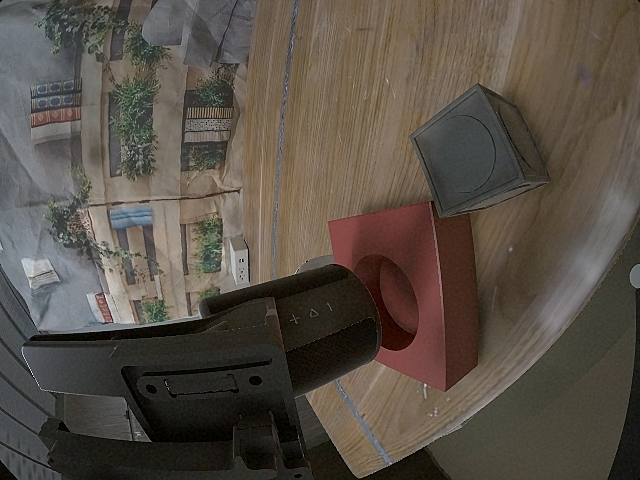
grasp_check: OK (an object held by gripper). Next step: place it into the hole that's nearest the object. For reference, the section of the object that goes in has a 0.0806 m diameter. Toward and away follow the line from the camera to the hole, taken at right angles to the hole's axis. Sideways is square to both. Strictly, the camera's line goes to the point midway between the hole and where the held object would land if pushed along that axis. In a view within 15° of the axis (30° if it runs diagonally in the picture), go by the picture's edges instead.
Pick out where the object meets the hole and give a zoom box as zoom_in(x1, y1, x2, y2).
zoom_in(230, 210, 430, 410)
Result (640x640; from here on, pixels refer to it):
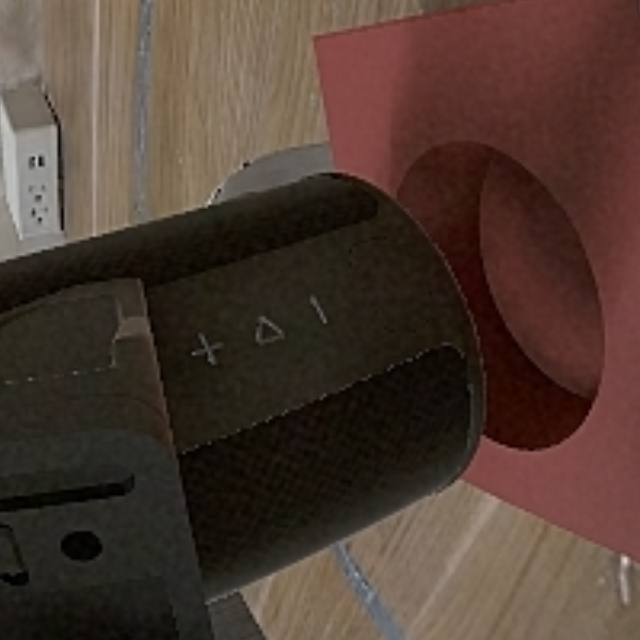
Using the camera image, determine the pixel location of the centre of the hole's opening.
[483, 299]
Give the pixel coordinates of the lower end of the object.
[377, 333]
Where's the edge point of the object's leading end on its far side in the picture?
[309, 357]
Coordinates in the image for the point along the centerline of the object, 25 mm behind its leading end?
[287, 368]
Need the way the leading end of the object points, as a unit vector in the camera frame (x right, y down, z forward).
[0.85, -0.19, 0.50]
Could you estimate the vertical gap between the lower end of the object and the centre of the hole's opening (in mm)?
33.6
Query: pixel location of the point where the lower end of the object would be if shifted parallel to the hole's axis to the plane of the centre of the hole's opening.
[485, 292]
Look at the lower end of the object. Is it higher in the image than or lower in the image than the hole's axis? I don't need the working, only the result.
higher
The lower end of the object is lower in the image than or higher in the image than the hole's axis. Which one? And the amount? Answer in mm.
1.6 mm higher
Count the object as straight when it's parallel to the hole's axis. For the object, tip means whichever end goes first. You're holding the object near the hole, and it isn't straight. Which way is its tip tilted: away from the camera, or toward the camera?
away
